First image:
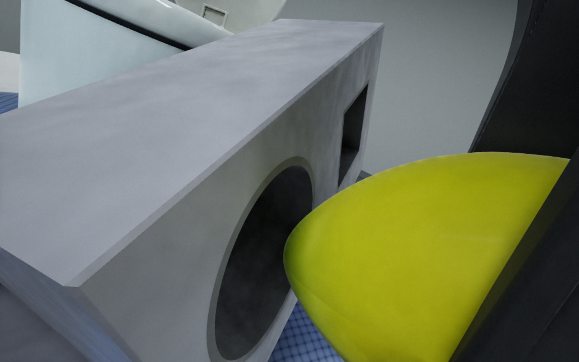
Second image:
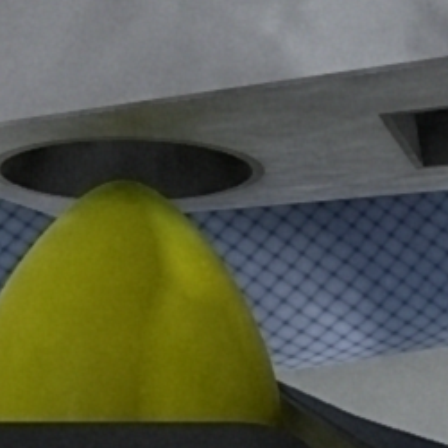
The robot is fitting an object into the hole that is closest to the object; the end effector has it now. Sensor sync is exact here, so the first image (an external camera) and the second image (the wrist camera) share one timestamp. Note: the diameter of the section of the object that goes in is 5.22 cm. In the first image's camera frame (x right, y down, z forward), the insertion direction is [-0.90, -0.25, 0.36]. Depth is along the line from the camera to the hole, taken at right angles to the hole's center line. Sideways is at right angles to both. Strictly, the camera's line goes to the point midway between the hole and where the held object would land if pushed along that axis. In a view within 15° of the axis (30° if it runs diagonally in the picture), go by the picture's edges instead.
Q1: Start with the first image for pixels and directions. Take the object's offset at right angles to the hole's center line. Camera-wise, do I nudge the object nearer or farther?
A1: farther
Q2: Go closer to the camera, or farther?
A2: Farther.
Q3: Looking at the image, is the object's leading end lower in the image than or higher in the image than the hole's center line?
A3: higher
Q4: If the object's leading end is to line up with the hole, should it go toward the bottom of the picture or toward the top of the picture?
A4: down
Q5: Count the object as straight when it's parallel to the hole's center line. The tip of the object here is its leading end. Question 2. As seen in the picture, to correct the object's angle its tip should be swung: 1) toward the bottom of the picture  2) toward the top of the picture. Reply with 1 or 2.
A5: 2
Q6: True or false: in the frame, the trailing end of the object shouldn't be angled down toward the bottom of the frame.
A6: False
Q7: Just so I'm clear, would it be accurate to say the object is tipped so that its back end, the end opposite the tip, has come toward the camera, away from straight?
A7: Yes
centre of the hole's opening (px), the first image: [276, 257]
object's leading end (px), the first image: [287, 250]
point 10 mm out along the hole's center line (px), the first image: [309, 270]
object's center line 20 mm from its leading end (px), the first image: [362, 264]
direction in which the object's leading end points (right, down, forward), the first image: [-0.91, -0.08, 0.40]
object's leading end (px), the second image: [124, 184]
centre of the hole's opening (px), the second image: [126, 174]
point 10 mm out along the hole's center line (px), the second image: [125, 224]
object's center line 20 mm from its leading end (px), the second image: [121, 288]
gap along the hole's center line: 3 mm
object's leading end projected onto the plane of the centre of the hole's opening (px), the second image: [124, 170]
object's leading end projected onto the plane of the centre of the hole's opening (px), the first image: [277, 246]
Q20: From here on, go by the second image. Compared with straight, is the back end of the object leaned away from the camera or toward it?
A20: Toward the camera
